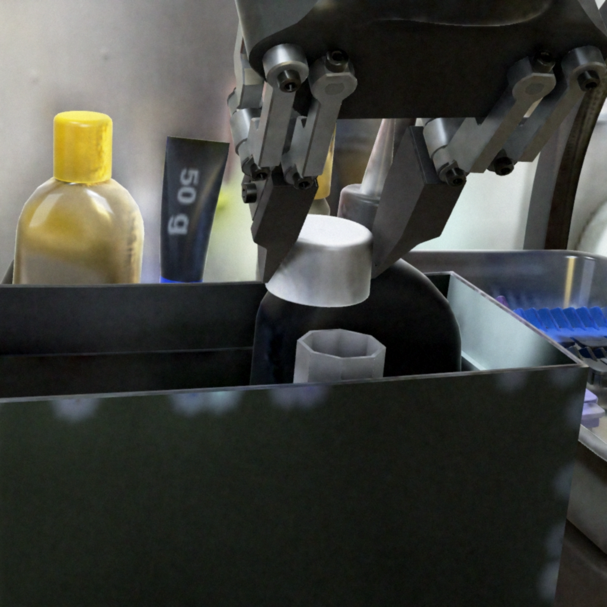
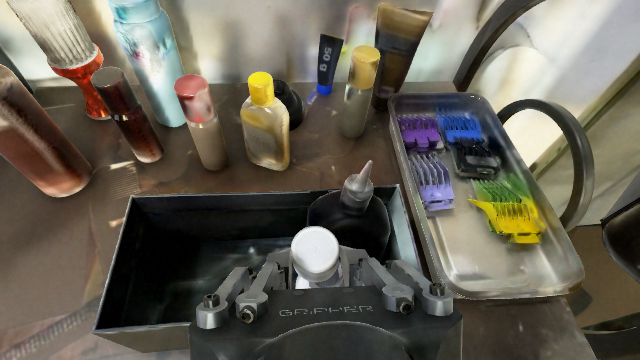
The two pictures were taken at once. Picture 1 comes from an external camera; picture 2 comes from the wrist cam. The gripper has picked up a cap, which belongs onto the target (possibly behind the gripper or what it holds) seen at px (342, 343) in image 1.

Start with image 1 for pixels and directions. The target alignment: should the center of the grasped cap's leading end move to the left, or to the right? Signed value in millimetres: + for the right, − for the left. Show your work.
Bottom at (317, 289), target at (342, 343)
Gap along the axis ≈ 17.1 mm
Pushed straight on, it lands at (312, 341)
Its miss has a component of 29.9 px to the left
Scale that way ≈ 3.24 px/mm
Offset = 29.9 / 3.24 = 9.2 mm
Final answer: 9.2
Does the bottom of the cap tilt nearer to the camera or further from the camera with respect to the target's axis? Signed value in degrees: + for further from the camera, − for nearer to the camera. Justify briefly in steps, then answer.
Bottom at (317, 289)
10 mm back along its center line: (320, 258)
If it were straight, that would be at (320, 257)
The difference has a component of 0.3 px nearer to the camera
At about 0.95 px/mm, that's 0.3 / 0.95 = 0.3 mm
Its upper end leans asin(0.3 / 10) = 2° that way, so its bottom points further from the camera
Final answer: 2
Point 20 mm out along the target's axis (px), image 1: (348, 282)
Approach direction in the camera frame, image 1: [-0.09, 0.94, 0.32]
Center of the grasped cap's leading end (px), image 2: (315, 258)
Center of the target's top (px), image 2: (326, 270)
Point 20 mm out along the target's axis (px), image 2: (328, 260)
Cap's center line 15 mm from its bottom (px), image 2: (315, 251)
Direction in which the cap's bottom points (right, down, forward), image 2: [-0.04, 0.54, 0.84]
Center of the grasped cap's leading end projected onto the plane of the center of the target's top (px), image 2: (314, 267)
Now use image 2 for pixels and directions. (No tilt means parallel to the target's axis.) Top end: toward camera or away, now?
toward
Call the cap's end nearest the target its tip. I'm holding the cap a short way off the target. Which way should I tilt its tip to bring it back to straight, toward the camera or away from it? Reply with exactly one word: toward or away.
toward
